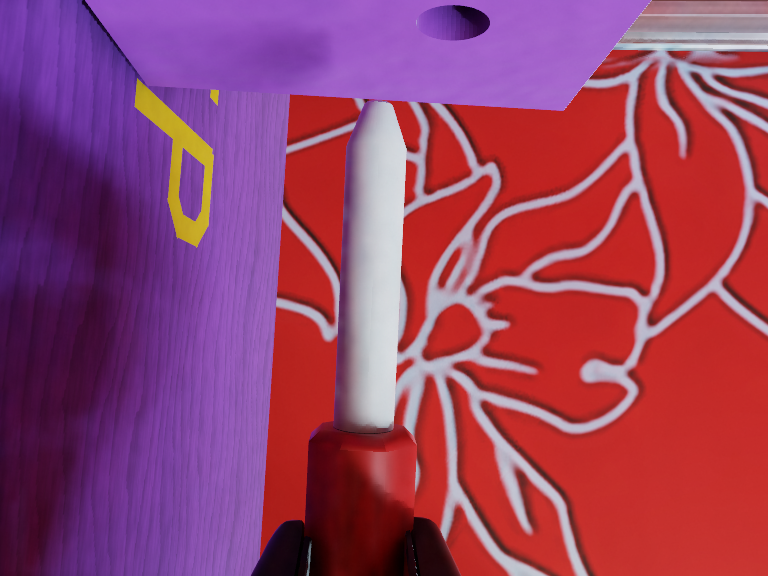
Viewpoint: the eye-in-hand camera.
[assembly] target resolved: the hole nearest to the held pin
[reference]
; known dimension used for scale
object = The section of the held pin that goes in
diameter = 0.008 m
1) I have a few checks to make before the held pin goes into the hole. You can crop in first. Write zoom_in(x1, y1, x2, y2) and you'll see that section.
zoom_in(170, 0, 620, 450)
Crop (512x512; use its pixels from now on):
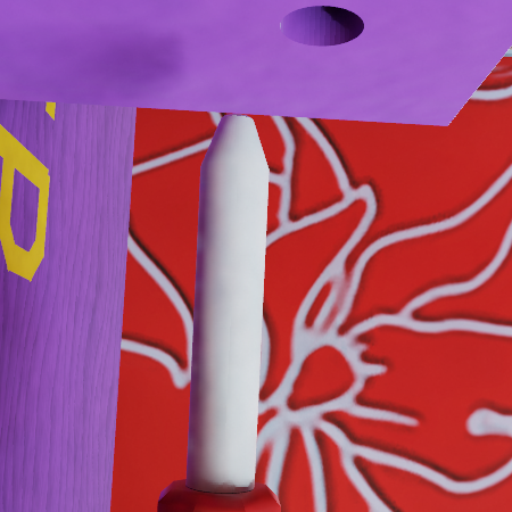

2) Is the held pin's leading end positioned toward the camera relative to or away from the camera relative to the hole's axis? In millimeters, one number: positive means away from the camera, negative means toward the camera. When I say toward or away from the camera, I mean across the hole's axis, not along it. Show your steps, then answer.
Leading end at (237, 117), hole at (321, 27)
Gap along the axis ≈ 9.5 mm
Pushed straight in, it lands at (241, 39)
Its miss has a component of 15.0 px away from the camera
Scale that way ≈ 4.09 px/mm
Offset = 15.0 / 4.09 = 3.7 mm
=> 3.7

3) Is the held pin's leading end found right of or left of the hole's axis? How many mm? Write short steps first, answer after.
Leading end at (237, 117), hole at (321, 27)
Gap along the axis ≈ 9.5 mm
Pushed straight in, it lands at (241, 39)
Its miss has a component of 80.0 px left
Scale that way ≈ 8.67 px/mm
Offset = 80.0 / 8.67 = 9.2 mm
=> 9.2 mm left

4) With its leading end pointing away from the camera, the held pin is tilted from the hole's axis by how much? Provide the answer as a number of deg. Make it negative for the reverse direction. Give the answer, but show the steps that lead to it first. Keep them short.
If it were straight, the held pin would be seen about 69° from end-on
It's seen about 76° from end-on
Its rear end leans 76 - 69 = 7° away from the camera, so its leading end points toward the camera
=> -7

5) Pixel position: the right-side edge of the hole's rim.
(363, 28)

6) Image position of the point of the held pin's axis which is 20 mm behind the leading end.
(229, 288)

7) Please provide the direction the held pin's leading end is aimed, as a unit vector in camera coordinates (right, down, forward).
[0.05, -1.00, -0.01]

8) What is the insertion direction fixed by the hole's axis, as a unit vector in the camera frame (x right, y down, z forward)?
[0.05, -0.99, 0.12]

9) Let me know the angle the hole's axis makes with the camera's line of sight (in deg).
63

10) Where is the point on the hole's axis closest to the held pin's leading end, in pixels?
(318, 108)

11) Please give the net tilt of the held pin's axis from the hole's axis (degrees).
7
